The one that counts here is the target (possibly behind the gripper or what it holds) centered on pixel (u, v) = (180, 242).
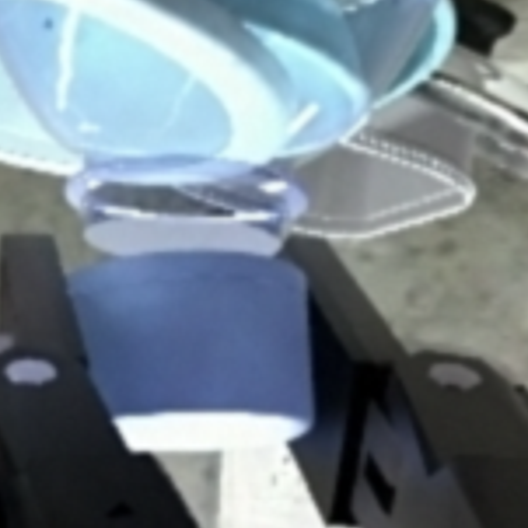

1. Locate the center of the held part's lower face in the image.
[179, 285]
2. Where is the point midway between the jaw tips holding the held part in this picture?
[153, 299]
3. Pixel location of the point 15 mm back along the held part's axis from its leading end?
[185, 404]
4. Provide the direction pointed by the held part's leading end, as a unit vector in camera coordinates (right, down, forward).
[0.00, -0.96, 0.29]
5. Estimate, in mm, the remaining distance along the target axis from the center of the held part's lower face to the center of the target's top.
6.4 mm
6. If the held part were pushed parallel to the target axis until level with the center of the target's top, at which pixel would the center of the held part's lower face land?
[182, 234]
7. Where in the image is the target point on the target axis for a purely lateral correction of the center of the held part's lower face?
[178, 291]
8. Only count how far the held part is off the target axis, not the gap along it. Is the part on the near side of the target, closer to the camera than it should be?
Yes
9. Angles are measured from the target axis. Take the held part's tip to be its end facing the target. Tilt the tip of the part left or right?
Right
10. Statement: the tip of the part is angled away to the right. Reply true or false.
false
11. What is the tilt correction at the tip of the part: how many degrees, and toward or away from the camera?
3° toward the camera
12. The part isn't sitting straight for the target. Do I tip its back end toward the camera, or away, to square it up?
Away
